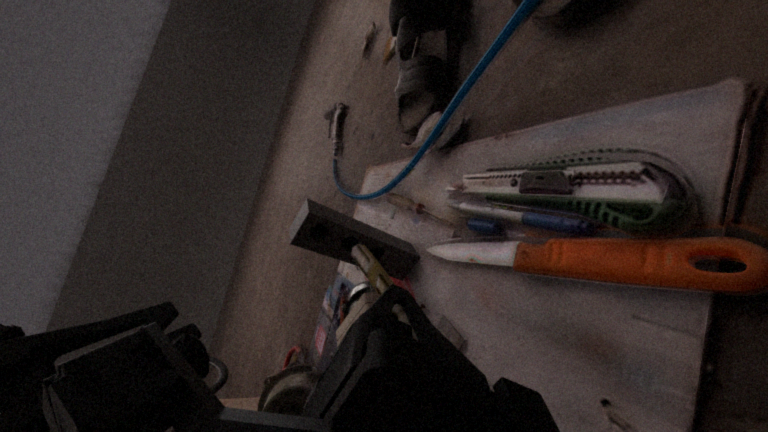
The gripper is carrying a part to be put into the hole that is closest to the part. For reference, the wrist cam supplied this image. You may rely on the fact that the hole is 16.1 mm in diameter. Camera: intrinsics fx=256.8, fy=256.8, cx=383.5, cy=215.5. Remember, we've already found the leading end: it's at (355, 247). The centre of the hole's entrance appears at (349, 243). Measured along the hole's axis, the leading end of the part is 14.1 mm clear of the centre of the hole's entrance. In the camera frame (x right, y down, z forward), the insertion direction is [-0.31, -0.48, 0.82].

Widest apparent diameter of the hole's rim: 18 px
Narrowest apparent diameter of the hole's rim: 14 px
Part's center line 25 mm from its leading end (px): (370, 267)
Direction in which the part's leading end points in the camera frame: [-0.53, -0.54, 0.65]
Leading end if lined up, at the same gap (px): (352, 253)
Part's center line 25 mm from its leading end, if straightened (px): (363, 266)
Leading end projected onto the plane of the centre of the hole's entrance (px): (352, 238)

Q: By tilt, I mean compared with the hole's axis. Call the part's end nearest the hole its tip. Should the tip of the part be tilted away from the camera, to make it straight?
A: Yes

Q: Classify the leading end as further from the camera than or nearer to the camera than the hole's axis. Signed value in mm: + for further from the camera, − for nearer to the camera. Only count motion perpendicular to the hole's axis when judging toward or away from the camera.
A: -4.9

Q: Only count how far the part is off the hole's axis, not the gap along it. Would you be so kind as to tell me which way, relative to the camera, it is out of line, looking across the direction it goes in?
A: Toward the camera

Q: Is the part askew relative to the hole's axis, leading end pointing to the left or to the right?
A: Left

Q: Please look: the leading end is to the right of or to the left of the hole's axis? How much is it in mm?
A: 4.0 mm right

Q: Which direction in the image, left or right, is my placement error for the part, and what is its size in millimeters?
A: Right, 4.0 mm
